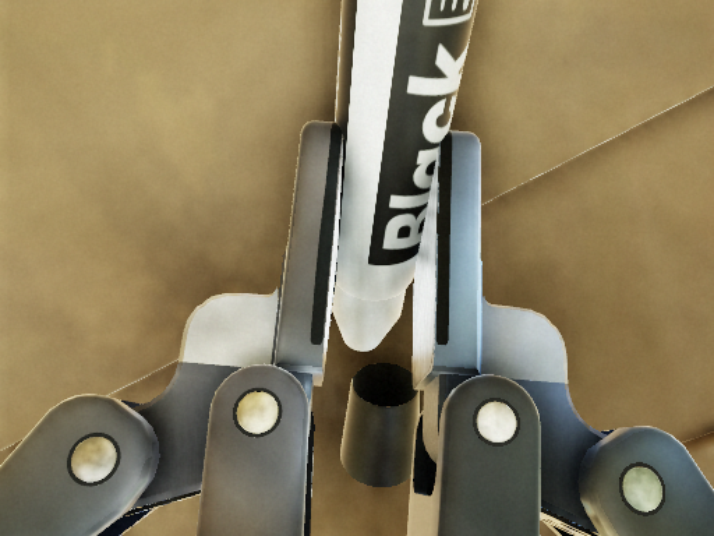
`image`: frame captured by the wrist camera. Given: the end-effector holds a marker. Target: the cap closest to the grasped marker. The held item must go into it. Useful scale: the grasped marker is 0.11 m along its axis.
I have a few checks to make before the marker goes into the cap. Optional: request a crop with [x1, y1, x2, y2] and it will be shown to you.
[140, 30, 570, 460]
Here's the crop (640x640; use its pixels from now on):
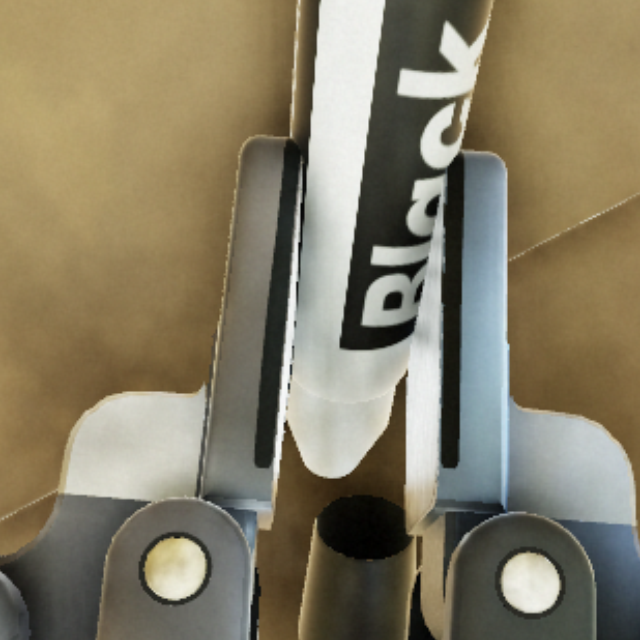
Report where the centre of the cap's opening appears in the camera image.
(365, 527)
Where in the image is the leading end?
(330, 455)
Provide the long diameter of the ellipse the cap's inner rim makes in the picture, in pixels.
97 px
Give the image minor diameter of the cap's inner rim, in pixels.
64 px
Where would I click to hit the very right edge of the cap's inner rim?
(414, 531)
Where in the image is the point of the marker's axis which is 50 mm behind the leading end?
(374, 143)
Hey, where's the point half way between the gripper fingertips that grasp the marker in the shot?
(365, 193)
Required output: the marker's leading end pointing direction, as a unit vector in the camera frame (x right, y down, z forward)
[-0.09, 0.73, 0.68]
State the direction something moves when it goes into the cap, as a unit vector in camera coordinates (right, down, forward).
[-0.04, 0.87, 0.49]
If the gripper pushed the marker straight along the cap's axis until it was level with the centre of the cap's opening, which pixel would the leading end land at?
(326, 524)
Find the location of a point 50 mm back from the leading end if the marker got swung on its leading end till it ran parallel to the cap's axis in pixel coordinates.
(349, 102)
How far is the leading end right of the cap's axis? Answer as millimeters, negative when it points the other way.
-5.9
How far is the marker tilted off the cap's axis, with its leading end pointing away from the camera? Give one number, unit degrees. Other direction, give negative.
+13
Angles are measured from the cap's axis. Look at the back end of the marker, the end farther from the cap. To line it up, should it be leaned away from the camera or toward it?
Away
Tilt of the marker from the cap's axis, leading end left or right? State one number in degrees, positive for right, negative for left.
-4
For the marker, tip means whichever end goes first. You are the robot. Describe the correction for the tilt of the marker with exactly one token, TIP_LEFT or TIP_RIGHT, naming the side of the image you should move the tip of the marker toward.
TIP_RIGHT
